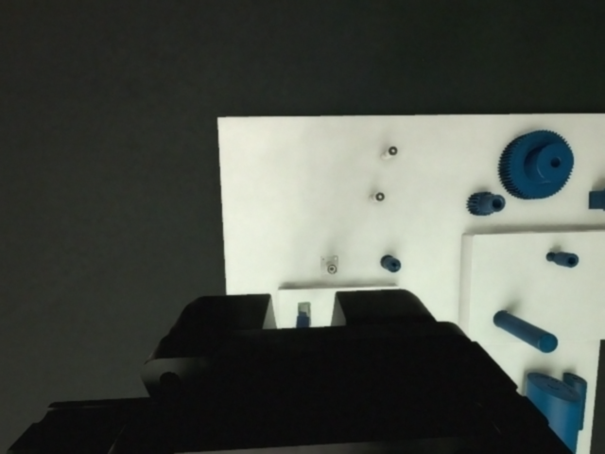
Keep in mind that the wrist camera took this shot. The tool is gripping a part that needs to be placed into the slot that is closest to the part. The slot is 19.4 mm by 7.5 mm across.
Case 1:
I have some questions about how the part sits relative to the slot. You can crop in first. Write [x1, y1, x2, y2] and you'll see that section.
[240, 250, 340, 350]
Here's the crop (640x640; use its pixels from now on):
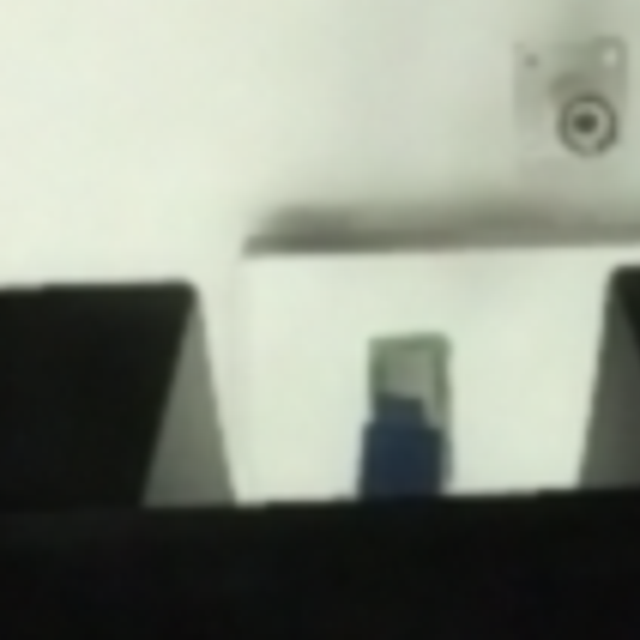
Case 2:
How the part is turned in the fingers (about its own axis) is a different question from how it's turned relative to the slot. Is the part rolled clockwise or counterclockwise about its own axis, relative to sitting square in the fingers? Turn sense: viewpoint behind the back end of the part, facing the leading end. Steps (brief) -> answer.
Across its leading end, its midline runs from (365, 463) to (415, 468)
Square in the fingers, that would run from (365, 466) to (416, 464)
So it's rolled about 9° clockwise
So: Clockwise
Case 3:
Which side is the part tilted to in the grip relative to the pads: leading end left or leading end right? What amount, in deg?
Unclear from this view: probably between 22° left and 6° right. I'd look again from closer, or from another side.
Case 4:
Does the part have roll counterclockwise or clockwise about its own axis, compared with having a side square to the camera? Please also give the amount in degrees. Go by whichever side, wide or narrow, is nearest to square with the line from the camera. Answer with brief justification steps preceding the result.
Across its leading end, its midline runs from (365, 463) to (415, 468)
Square to the camera, that would run from (365, 466) to (416, 464)
So it's rolled about 9° clockwise
So: 9° clockwise
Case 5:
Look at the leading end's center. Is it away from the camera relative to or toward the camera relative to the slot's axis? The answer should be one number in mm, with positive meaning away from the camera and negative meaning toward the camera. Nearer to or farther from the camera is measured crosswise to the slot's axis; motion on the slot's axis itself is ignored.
-8.9
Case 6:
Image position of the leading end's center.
(390, 465)
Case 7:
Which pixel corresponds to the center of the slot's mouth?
(411, 412)
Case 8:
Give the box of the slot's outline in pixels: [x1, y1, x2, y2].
[384, 348, 437, 476]
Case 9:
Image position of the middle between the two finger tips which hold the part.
(388, 526)
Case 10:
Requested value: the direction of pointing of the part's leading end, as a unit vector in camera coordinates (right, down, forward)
[-0.02, -0.06, 1.00]
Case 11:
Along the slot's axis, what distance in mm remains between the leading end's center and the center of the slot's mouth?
29.8 mm
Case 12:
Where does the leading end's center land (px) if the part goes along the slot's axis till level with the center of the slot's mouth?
(386, 356)
